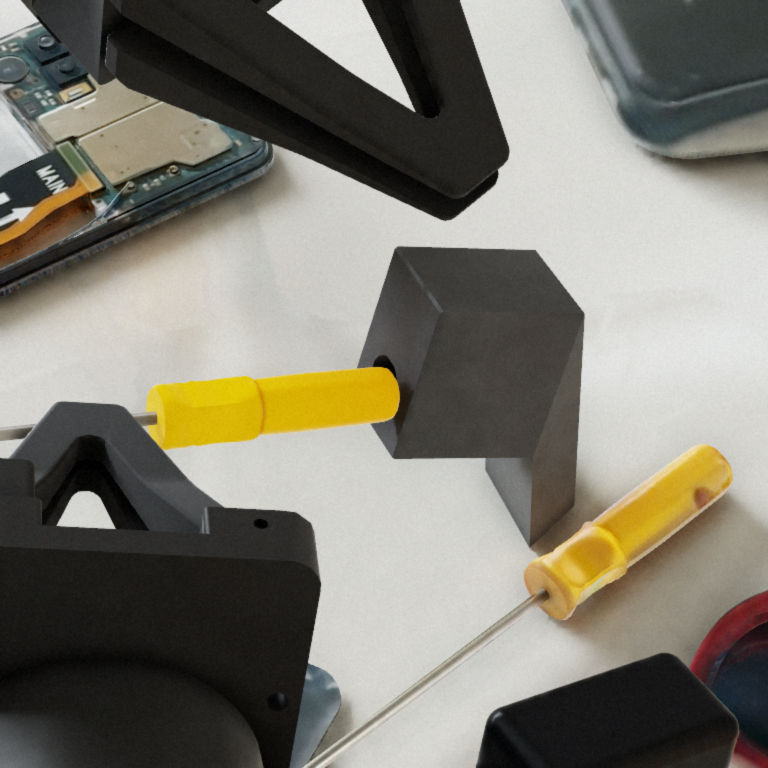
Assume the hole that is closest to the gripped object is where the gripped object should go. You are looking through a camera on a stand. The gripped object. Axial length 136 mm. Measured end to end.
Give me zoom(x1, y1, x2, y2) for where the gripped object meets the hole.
zoom(240, 280, 480, 520)
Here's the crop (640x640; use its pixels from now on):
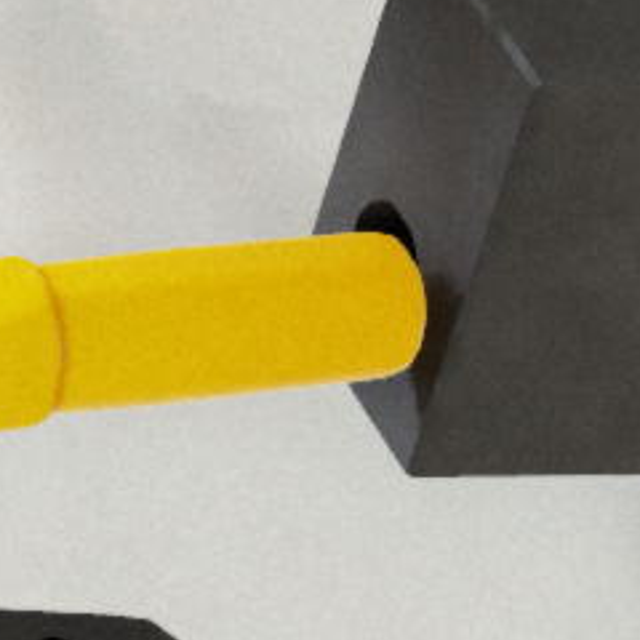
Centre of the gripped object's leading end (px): (407, 301)
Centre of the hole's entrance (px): (380, 280)
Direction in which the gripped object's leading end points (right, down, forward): [0.92, -0.10, 0.37]
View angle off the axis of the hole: 62.4°
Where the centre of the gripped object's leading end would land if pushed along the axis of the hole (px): (427, 301)
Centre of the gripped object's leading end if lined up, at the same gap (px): (360, 280)
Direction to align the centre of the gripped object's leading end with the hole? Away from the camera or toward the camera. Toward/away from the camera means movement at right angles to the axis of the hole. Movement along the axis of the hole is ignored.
Away
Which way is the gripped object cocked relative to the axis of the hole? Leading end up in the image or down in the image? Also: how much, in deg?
Up, 5.8°
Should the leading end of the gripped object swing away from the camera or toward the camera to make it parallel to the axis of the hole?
Away
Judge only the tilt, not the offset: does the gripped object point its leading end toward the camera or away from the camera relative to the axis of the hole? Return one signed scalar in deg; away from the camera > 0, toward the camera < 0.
-5.6
